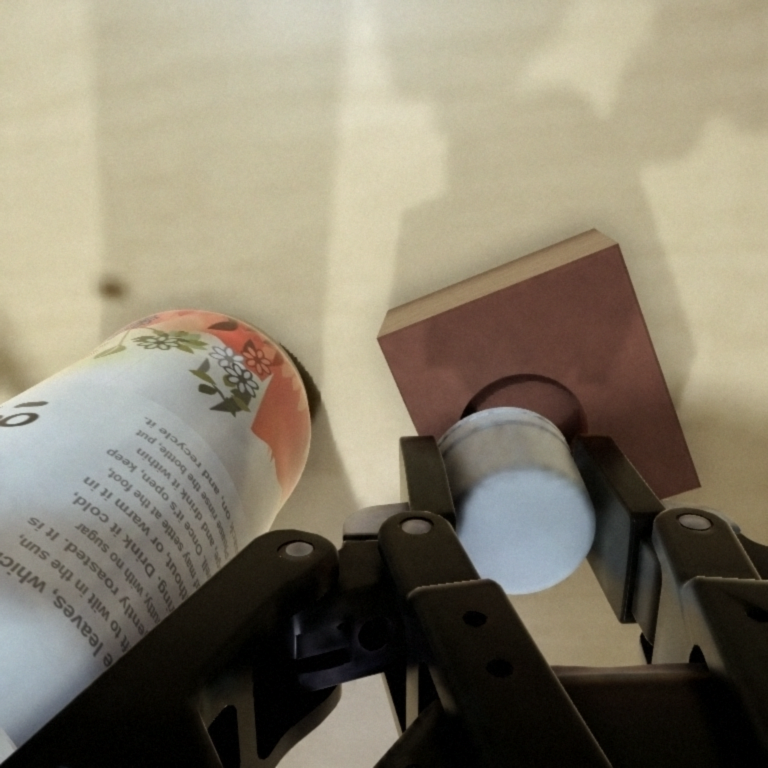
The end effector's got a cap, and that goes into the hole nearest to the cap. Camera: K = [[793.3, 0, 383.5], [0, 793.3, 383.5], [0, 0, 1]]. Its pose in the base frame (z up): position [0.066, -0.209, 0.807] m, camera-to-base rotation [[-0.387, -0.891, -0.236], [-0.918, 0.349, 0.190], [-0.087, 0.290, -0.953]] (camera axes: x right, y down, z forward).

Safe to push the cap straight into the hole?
Not yet. Swing the cap's tail end 5° left and 7° to the near side, pivoting on its leading end. Shift the cap 7 mm right and 3 mm to the far side. Then push it straight in.
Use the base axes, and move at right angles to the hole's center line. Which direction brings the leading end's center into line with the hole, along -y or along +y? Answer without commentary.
-y
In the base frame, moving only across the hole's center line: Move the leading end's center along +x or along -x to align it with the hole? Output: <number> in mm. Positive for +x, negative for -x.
-4
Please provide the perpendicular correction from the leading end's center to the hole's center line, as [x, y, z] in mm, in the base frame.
[-4.3, -6.1, 0.0]
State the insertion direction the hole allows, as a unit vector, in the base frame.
[0.00, 0.00, -1.00]
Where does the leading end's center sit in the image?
(498, 471)
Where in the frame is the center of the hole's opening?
(522, 435)
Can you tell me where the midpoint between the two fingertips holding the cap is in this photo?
(501, 476)
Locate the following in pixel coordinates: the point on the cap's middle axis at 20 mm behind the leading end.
(515, 521)
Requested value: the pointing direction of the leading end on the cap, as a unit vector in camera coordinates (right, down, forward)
[-0.03, -0.39, 0.92]
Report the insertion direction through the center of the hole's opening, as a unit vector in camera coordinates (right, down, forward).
[0.09, -0.29, 0.95]
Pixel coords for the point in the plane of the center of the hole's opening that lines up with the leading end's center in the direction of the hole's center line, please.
(492, 428)
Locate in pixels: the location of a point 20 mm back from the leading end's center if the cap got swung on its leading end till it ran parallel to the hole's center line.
(503, 511)
